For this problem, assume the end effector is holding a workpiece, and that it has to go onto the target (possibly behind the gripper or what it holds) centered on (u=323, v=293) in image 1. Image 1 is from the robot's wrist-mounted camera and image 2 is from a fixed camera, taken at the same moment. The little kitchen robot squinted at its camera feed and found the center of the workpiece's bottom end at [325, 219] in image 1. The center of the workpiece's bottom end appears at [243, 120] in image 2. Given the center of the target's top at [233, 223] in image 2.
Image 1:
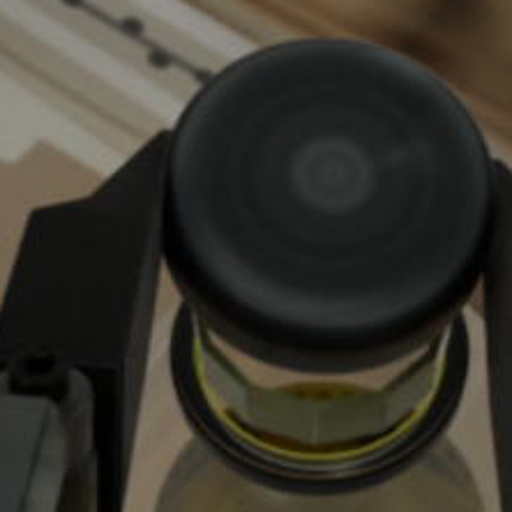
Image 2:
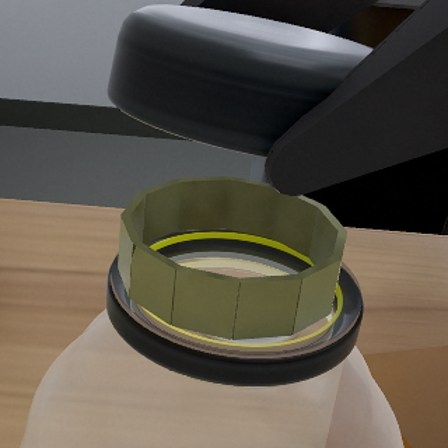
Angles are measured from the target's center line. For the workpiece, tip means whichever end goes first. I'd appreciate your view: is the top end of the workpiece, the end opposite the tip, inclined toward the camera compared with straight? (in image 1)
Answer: Yes
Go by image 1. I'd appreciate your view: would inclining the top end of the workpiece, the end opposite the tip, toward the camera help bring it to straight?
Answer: No
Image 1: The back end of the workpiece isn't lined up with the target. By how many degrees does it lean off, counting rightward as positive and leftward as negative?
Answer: +3°
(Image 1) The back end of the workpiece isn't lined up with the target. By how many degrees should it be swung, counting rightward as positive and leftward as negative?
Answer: -3°
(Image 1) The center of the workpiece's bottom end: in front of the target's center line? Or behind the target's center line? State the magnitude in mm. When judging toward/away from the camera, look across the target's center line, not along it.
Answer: 0 mm
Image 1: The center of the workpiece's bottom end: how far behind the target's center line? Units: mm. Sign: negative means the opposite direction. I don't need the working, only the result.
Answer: 0
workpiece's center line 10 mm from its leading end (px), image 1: [330, 186]
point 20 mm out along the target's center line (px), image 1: [324, 209]
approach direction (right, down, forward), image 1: [-0.05, 0.54, 0.84]
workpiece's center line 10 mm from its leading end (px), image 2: [260, 52]
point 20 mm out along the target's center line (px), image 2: [249, 101]
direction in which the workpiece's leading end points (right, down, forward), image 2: [-0.18, 0.91, 0.36]
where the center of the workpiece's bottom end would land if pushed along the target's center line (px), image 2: [231, 223]
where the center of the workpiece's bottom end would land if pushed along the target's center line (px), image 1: [324, 290]
